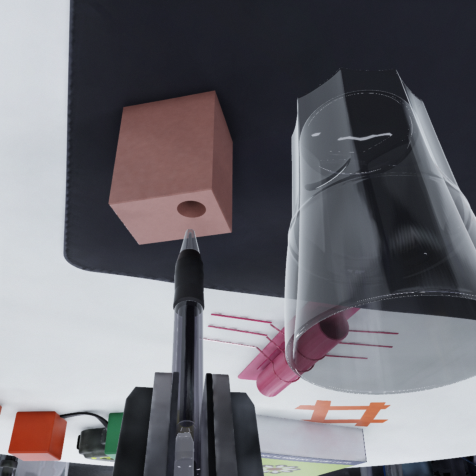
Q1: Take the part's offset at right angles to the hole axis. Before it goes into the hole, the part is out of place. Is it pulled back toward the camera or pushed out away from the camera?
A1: Pulled back
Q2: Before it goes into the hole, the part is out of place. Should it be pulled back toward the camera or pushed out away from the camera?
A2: Pushed out
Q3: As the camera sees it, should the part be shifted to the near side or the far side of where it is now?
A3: the far side
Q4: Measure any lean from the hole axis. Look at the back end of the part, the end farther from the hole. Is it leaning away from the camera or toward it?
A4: Toward it
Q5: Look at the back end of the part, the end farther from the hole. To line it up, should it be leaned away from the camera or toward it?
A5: Away
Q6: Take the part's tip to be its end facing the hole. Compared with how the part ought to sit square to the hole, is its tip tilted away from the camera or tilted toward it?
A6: Away from the camera
